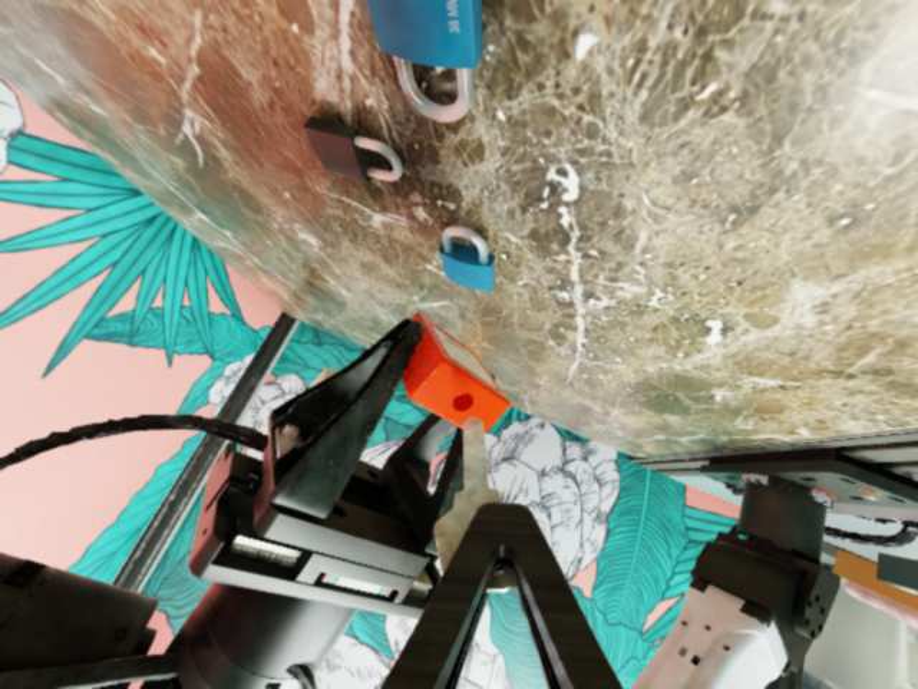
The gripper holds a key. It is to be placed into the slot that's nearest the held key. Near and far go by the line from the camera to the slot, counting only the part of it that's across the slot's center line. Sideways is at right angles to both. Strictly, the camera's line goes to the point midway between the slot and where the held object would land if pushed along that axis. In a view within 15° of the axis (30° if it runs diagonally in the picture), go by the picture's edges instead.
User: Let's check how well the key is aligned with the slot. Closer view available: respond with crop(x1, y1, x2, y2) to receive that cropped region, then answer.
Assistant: crop(380, 370, 530, 520)
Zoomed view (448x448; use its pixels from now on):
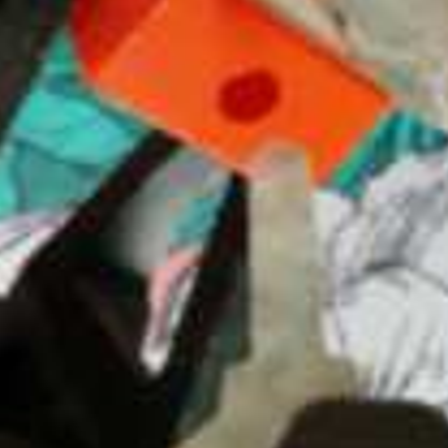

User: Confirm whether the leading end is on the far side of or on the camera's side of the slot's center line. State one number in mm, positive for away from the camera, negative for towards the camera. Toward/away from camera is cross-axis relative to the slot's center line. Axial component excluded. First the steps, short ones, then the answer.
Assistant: Leading end at (278, 145), slot at (249, 95)
Gap along the axis ≈ 10.3 mm
Pushed straight in, it lands at (252, 96)
Its miss has a component of 1.6 px away from the camera
Scale that way ≈ 6.18 px/mm
Offset = 1.6 / 6.18 = 0.3 mm
=> 0.3

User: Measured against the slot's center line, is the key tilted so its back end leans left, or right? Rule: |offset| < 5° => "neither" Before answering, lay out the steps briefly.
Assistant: Leading end at (278, 145)
30 mm back along its center line: (289, 372)
If it were straight, that would be at (378, 334)
The difference has a component of 96.9 px left
At about 10.42 px/mm, that's 96.9 / 10.42 = 9.3 mm
Its back end leans asin(9.3 / 30) = 18° that way, so its leading end points right
=> Left

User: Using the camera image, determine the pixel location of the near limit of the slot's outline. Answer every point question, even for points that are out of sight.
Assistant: (236, 72)

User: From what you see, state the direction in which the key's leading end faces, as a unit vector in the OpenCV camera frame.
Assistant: [-0.01, -0.57, 0.82]

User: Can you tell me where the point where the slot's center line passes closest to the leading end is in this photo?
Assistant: (275, 145)
